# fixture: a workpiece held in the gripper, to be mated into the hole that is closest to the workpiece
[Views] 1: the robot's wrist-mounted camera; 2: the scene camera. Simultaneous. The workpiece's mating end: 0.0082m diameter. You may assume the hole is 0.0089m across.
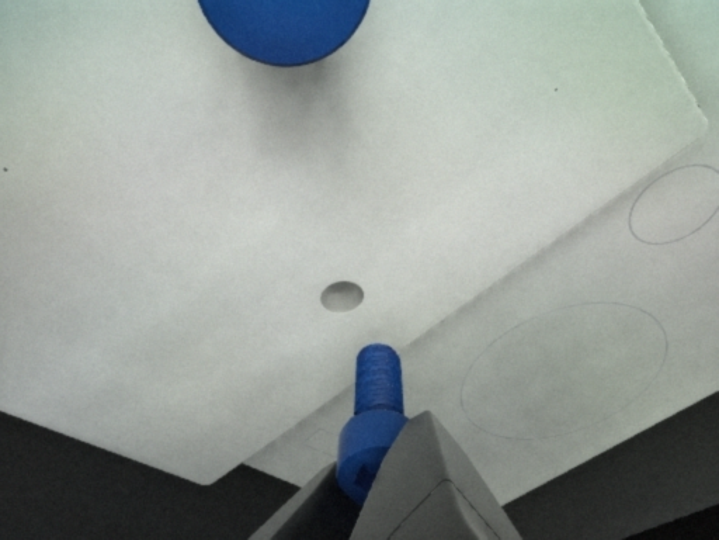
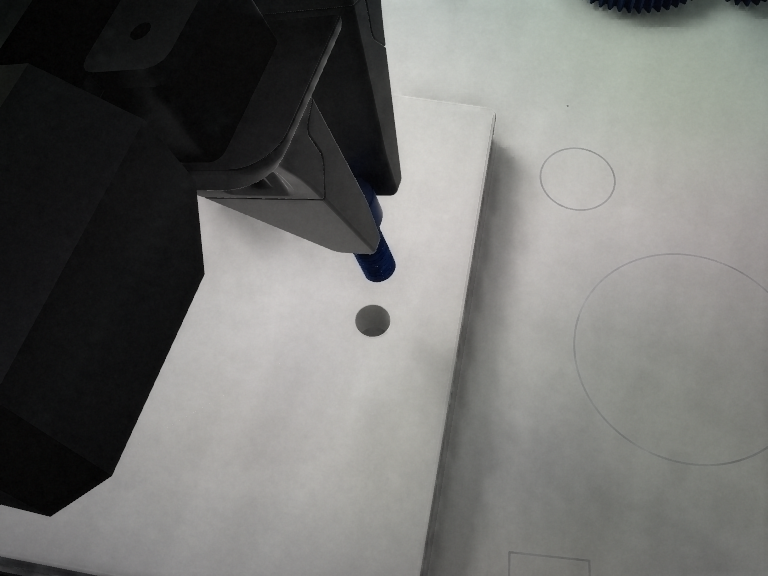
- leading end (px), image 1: x=378, y=361
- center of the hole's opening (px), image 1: x=342, y=298
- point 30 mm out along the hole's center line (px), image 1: x=361, y=415
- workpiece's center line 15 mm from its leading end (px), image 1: x=380, y=416
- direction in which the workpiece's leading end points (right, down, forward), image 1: [0.01, -0.47, 0.88]
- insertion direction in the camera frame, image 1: [-0.13, -0.65, 0.75]
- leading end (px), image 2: x=380, y=268
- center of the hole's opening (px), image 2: x=372, y=320
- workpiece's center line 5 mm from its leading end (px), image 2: x=374, y=257
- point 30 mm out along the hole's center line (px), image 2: x=369, y=266
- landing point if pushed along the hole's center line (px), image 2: x=381, y=304
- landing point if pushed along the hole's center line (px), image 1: x=363, y=287
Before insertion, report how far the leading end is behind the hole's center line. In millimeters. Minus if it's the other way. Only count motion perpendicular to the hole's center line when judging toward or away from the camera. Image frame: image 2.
4.5
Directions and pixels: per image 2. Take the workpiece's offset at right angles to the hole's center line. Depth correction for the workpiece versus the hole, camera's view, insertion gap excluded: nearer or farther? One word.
nearer
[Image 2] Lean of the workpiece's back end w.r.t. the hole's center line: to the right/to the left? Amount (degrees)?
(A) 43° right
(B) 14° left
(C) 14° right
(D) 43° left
B
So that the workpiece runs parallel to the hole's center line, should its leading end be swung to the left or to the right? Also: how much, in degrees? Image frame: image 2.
14° left
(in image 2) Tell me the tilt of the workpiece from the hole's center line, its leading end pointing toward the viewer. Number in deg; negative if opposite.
7
